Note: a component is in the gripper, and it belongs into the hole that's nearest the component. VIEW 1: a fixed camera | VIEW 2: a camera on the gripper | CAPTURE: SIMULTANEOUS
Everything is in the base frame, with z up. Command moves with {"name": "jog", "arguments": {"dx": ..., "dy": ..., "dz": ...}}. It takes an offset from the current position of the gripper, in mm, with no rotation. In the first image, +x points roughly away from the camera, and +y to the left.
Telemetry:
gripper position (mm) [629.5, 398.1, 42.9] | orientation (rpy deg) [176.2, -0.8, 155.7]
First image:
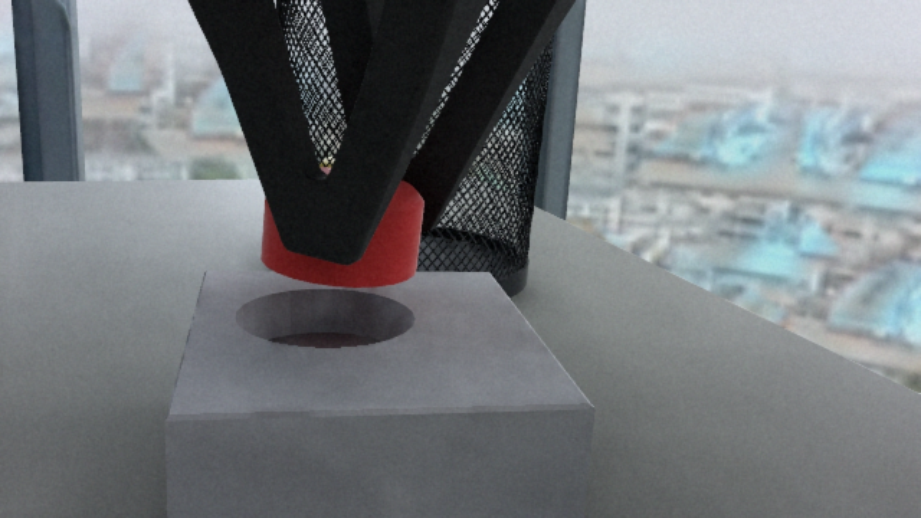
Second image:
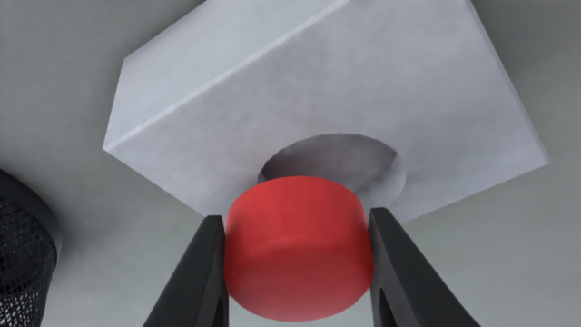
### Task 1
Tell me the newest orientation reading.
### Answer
[176.2, -0.8, 155.7]
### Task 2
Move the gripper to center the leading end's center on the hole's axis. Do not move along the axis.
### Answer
{"name": "jog", "arguments": {"dx": -8.8, "dy": 1.4, "dz": 0.0}}
